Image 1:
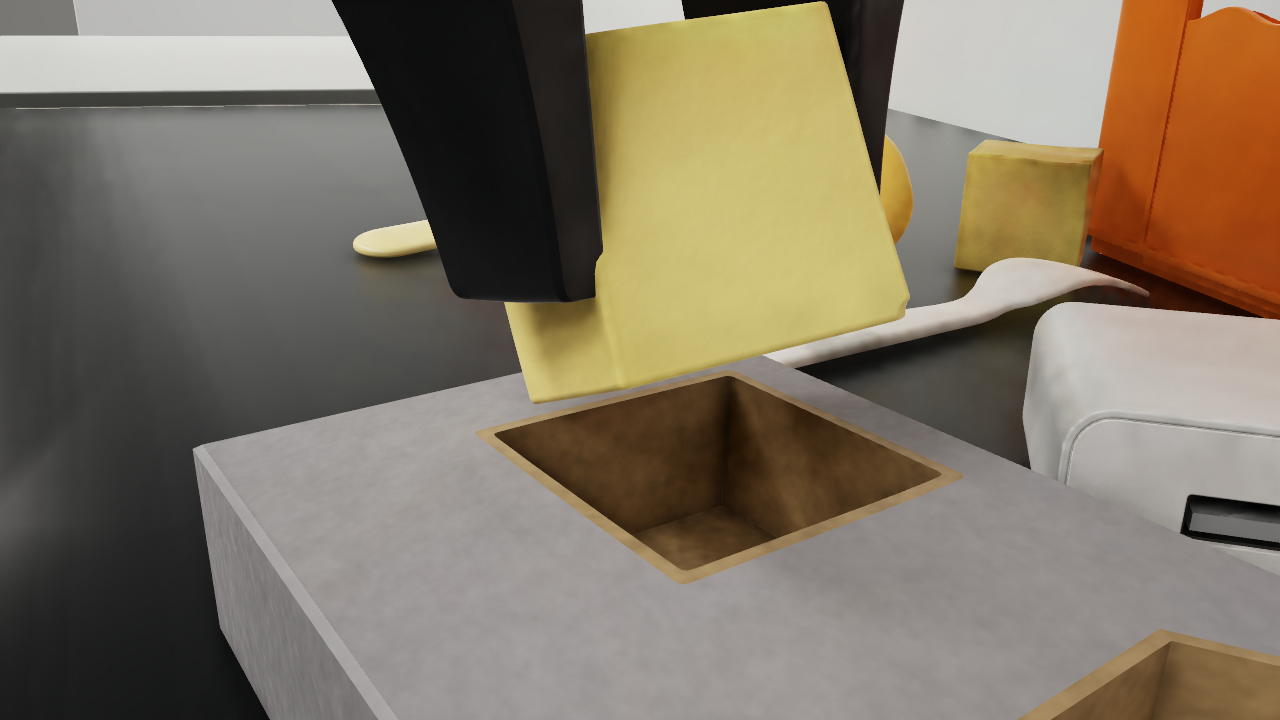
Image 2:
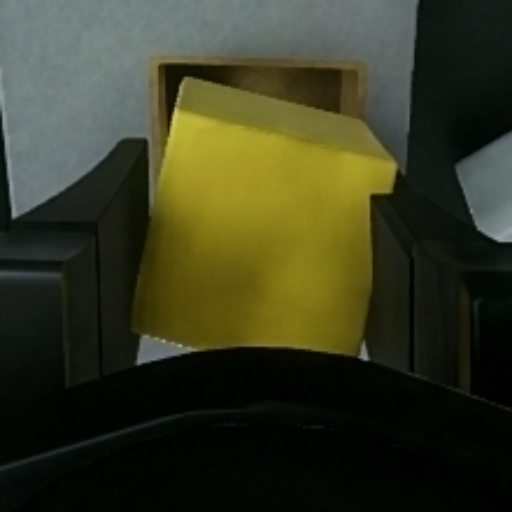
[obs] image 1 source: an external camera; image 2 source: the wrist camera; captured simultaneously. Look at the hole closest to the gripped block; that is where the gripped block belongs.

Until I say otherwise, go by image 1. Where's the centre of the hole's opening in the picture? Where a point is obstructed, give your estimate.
(710, 453)

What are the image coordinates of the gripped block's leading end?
(707, 364)

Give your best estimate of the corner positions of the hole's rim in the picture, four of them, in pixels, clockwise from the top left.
(491, 433), (726, 372), (945, 474), (685, 576)

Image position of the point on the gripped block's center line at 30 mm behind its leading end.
(645, 113)

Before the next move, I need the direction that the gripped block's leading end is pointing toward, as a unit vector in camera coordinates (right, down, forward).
[0.24, 0.97, 0.00]

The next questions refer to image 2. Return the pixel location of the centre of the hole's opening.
(257, 150)

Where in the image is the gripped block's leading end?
(254, 189)

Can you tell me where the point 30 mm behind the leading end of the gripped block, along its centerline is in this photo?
(261, 243)

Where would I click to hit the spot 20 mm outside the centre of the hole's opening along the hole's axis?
(262, 222)

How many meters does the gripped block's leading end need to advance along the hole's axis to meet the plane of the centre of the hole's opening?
0.0116 m

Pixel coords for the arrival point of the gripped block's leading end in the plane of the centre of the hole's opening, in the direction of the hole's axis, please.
(252, 149)

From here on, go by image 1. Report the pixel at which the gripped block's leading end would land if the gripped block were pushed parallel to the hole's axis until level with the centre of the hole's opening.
(703, 454)

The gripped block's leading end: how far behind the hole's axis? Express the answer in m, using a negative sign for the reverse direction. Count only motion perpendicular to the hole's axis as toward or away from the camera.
-0.0005

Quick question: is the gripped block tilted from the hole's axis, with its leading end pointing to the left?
no

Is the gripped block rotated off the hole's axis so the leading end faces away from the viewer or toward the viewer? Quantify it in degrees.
toward, 19 degrees

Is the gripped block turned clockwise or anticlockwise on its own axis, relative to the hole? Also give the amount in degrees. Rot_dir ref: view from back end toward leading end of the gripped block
clockwise, 12 degrees

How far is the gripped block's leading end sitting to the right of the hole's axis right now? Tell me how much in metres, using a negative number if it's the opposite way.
-0.0008

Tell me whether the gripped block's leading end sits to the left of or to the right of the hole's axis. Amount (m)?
left, 0.0008 m

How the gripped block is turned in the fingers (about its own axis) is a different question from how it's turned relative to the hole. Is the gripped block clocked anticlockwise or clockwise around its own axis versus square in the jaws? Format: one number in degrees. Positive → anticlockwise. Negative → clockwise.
-13

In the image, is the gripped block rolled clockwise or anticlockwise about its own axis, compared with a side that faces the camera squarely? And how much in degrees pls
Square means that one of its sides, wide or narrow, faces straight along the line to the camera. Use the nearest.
anticlockwise, 24 degrees

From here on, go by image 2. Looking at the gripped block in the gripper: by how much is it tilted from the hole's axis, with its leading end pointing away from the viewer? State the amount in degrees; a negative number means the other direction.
25
